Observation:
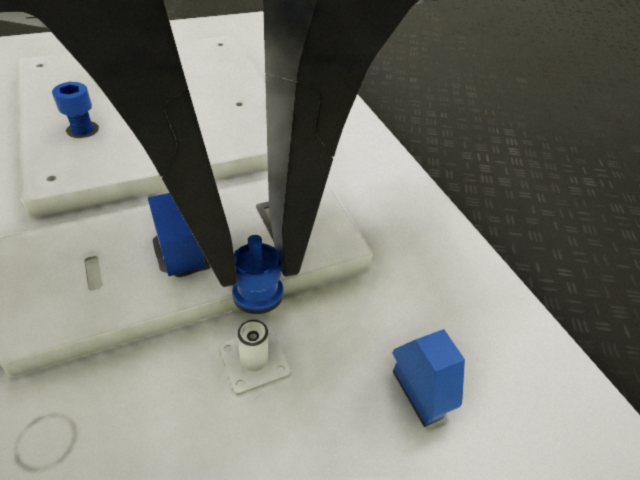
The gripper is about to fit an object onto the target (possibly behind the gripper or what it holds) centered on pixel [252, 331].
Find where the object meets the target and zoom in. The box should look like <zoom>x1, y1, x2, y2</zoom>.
<zoom>150, 210, 330, 390</zoom>
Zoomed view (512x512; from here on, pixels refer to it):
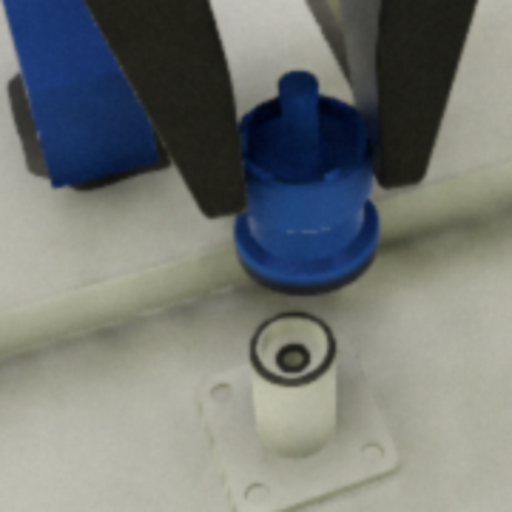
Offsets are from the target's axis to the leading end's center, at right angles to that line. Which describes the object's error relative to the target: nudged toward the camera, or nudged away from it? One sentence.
It's nudged away from the camera.
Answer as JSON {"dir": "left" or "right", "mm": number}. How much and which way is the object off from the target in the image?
{"dir": "right", "mm": 2.0}
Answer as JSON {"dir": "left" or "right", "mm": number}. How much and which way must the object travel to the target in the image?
{"dir": "left", "mm": 2.0}
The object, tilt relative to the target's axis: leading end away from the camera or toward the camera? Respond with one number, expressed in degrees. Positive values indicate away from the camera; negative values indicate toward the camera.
-6
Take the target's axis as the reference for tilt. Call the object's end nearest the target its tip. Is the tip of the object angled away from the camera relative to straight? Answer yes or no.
no
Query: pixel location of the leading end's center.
(308, 243)
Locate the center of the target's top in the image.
(292, 346)
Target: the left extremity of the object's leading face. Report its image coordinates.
(235, 248)
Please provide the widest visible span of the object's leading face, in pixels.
145 px
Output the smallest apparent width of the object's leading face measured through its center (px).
107 px
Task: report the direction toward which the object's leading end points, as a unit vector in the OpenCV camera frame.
[-0.04, 0.75, 0.66]
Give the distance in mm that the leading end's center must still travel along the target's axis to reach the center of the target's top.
1.6 mm
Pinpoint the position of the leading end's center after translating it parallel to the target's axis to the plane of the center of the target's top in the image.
(308, 253)
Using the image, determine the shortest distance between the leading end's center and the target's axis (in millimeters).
11.2 mm
